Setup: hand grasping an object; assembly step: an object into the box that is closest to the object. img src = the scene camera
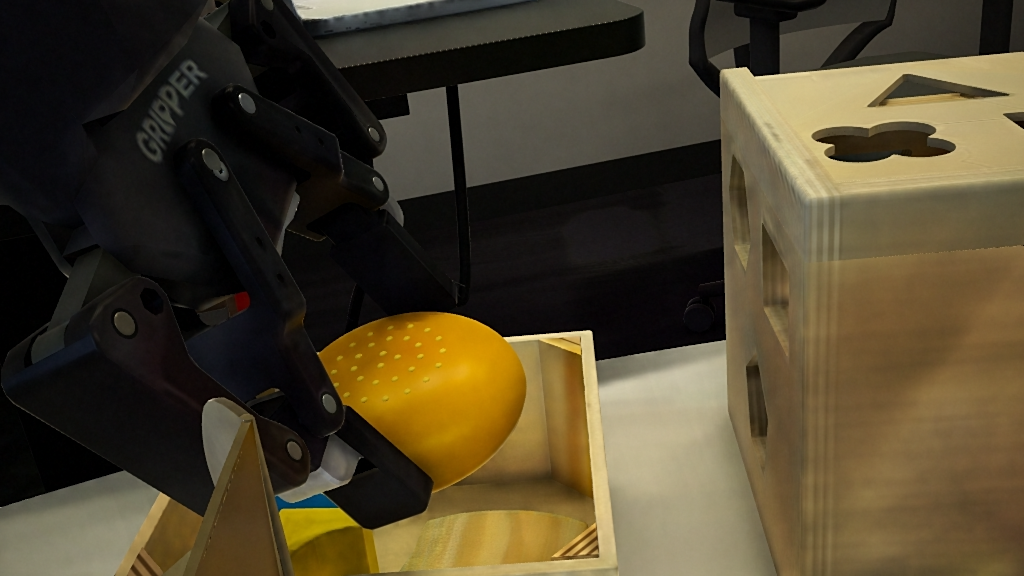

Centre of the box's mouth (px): [387, 442]
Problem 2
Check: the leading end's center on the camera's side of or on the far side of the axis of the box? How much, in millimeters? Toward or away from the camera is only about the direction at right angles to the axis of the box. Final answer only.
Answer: Camera's side, 14.1 mm
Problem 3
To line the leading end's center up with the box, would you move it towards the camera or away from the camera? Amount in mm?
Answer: Away, 14.1 mm
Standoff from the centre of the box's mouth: 16.2 mm
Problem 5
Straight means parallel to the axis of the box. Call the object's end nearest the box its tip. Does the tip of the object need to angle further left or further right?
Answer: Further left
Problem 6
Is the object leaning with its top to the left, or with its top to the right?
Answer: Top to the left
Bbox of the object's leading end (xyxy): [290, 338, 525, 507]
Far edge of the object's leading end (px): [391, 346]
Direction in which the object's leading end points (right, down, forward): [0.20, 0.80, 0.57]
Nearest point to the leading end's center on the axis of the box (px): [379, 396]
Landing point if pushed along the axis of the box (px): [415, 462]
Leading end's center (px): [407, 415]
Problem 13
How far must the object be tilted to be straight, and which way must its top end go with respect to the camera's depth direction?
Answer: 10 degrees, top end away from the camera
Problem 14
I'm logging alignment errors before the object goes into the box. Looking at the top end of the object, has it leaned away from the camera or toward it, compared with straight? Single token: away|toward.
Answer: toward
